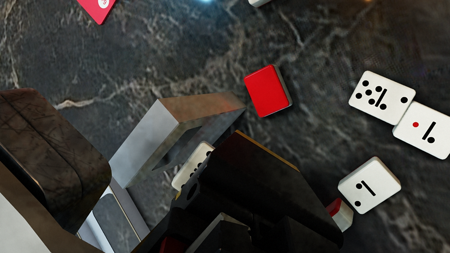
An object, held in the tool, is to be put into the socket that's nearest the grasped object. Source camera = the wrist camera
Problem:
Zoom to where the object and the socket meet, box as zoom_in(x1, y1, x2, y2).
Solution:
zoom_in(110, 80, 230, 200)
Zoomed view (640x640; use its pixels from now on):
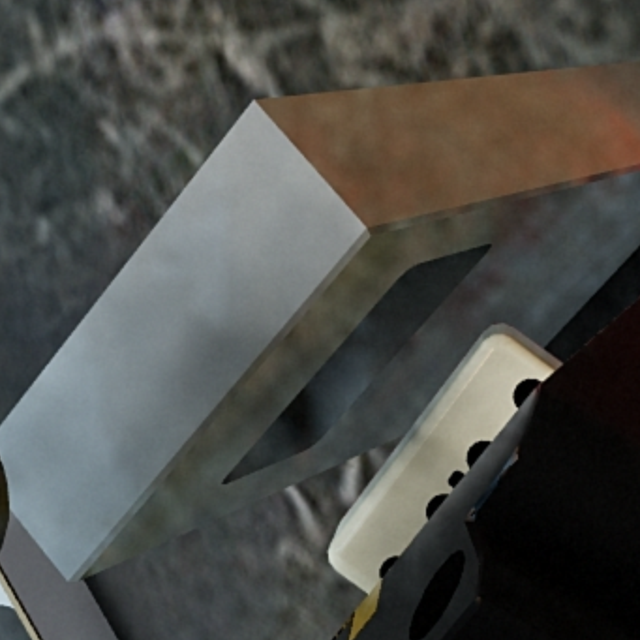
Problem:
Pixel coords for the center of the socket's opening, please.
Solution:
(357, 363)
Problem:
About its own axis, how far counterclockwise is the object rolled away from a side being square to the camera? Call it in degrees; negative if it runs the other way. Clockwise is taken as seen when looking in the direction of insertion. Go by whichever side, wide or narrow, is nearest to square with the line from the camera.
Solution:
+8.9
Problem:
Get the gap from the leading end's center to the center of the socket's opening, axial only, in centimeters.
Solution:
0.90
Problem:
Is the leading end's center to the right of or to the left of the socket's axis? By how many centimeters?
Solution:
0.05 cm left
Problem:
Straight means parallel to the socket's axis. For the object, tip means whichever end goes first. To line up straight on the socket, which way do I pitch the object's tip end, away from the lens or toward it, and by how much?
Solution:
Away from the lens, 13.6°
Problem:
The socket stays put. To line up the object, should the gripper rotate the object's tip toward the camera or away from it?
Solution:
Rotate the tip 13.6° away from the camera.
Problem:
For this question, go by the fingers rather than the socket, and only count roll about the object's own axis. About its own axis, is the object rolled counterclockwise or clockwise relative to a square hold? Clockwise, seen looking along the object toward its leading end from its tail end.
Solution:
clockwise
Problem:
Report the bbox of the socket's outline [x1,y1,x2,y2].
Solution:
[215, 241, 496, 488]
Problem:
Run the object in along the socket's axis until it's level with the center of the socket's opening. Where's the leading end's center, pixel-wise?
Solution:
(353, 366)
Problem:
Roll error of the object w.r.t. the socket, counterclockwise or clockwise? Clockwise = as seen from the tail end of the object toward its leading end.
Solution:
clockwise
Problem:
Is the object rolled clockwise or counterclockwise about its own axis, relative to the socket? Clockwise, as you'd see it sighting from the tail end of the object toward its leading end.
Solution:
clockwise
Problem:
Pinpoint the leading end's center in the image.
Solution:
(410, 432)
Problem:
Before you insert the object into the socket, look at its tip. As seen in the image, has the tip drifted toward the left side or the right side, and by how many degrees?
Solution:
The left side, 12.8 degrees
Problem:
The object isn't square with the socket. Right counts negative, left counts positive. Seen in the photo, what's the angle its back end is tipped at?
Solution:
-12.8°
